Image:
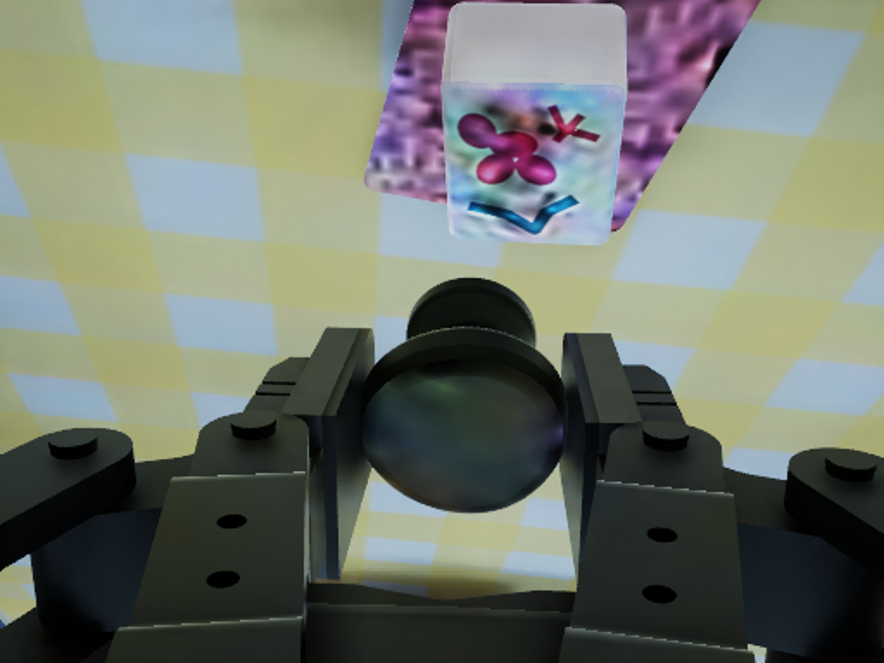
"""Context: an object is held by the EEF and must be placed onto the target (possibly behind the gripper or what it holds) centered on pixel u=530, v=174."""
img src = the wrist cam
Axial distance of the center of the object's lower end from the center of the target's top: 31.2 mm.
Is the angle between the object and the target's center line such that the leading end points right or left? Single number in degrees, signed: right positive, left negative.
-1
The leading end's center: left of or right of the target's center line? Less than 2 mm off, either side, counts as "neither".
left
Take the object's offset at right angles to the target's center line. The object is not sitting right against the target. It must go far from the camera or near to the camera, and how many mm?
Near to the camera, by 2.4 mm.
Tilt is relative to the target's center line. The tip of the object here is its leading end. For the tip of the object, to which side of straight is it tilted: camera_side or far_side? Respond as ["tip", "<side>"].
["tip", "far_side"]
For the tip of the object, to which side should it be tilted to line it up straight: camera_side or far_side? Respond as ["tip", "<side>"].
["tip", "camera_side"]
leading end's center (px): x=472, y=329
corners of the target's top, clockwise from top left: x=437, y=85, x=629, y=89, x=607, y=249, x=450, y=244
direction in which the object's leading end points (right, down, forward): [0.05, -0.57, 0.82]
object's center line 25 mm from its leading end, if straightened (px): x=461, y=471
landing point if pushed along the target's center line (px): x=483, y=181
